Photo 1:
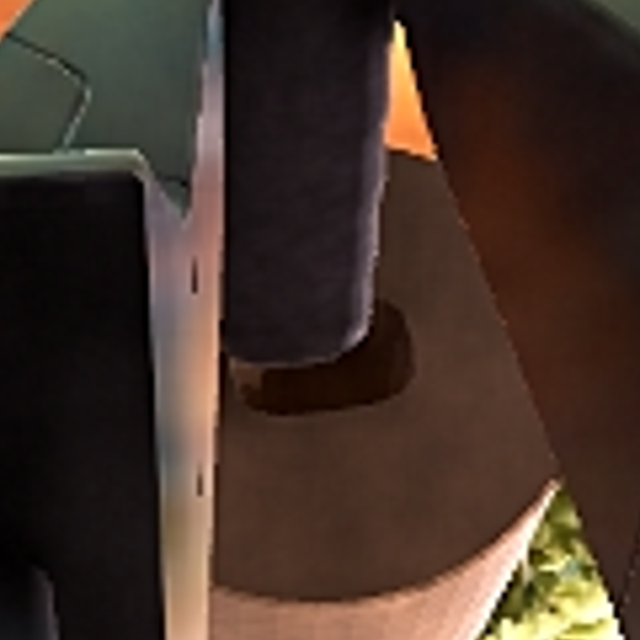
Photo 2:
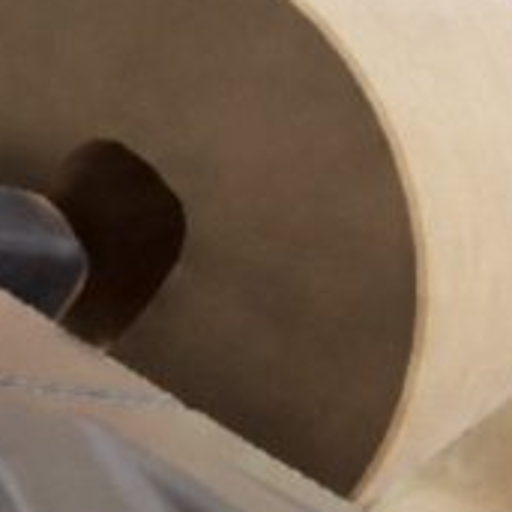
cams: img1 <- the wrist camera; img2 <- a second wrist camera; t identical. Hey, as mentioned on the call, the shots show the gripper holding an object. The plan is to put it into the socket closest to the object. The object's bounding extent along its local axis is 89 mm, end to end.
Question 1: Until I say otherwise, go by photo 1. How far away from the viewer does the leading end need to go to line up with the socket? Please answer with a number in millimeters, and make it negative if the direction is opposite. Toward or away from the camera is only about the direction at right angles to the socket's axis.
0.6
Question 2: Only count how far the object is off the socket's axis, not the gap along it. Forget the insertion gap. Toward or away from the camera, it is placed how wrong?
Too much toward the camera
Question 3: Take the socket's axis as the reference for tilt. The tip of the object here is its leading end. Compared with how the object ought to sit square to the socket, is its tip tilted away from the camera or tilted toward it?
Toward it
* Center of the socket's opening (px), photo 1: (322, 355)
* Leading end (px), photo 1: (287, 348)
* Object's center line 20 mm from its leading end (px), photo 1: (295, 196)
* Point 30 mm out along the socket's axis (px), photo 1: (336, 189)
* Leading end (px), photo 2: (45, 290)
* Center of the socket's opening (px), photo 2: (87, 252)
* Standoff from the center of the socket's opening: 2.5 mm
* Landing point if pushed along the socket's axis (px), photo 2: (63, 284)
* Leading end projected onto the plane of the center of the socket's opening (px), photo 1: (286, 359)
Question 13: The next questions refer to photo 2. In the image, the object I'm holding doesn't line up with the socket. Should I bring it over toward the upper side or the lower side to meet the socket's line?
upper
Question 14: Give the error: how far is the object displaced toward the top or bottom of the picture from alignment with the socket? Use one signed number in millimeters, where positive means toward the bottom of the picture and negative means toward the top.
+1.8 mm
